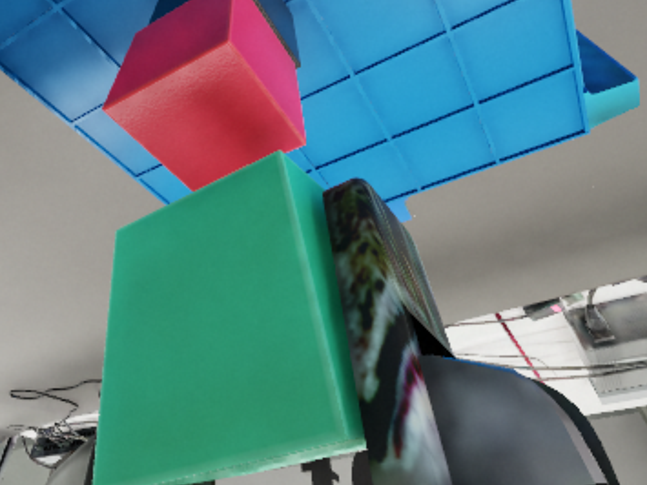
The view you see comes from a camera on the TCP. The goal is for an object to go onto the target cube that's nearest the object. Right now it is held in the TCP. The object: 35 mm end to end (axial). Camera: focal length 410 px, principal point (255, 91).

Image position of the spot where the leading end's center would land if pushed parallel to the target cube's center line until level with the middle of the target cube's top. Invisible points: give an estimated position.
(248, 138)
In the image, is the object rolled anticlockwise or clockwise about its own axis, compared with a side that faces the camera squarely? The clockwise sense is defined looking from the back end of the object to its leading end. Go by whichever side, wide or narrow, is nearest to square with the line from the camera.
Anticlockwise
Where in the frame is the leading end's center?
(247, 224)
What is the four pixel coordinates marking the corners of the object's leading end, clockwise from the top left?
(114, 229), (279, 147), (361, 220), (226, 274)
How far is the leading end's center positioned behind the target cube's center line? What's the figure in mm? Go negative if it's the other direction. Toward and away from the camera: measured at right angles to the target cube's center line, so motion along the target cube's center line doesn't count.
+3
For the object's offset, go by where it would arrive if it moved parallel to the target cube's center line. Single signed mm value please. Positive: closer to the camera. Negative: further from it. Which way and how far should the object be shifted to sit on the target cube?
3
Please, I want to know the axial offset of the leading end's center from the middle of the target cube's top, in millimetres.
24 mm
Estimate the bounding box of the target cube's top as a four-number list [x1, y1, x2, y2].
[98, 38, 308, 193]
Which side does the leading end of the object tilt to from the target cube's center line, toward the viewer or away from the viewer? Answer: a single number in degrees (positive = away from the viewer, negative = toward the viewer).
-7.5
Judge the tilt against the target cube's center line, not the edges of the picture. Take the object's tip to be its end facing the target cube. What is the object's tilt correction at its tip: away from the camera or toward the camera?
The tip needs 7.5° away from the camera.
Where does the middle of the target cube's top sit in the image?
(207, 128)
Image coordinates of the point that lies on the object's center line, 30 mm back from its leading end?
(275, 417)
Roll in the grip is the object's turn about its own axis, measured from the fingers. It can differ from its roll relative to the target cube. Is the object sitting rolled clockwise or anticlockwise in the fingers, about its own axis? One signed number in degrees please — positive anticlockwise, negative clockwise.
-1.3
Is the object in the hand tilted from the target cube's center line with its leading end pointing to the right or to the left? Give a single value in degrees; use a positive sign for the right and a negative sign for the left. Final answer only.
-8.7
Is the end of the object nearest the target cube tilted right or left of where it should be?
left
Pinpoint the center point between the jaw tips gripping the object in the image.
(256, 247)
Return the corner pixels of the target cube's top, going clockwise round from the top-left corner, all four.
(98, 109), (228, 38), (308, 145), (192, 193)
